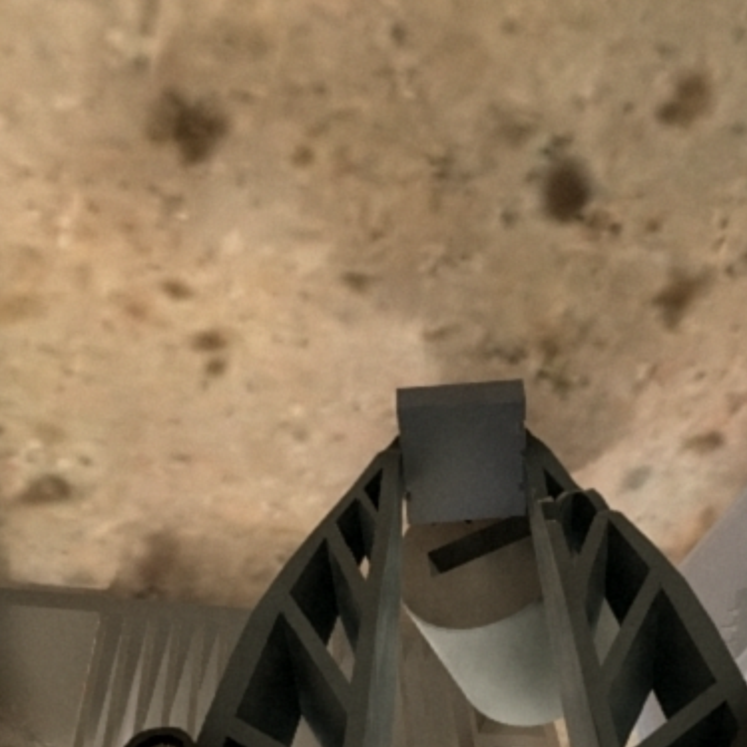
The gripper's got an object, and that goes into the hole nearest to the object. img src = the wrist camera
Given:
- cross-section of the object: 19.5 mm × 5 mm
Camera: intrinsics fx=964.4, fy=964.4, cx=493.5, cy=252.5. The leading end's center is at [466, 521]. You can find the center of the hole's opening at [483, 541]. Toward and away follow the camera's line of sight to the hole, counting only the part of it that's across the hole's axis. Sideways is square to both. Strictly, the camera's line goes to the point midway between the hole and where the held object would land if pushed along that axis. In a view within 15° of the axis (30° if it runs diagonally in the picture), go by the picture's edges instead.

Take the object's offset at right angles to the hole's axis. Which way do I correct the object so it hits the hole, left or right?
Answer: right

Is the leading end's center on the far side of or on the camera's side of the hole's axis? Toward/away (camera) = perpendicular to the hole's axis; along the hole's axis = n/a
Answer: Far side

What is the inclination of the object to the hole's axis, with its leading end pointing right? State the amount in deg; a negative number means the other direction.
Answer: -18

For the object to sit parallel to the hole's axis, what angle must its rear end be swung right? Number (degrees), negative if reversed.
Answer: -18

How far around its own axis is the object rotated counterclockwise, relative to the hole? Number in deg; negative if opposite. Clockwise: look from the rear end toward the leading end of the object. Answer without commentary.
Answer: -6

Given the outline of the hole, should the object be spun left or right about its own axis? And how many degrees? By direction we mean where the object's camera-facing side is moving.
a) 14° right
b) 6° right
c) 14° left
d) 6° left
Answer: b
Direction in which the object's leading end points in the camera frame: [0.02, 0.84, 0.54]
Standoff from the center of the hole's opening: 3.2 mm
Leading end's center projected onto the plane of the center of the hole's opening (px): [473, 533]
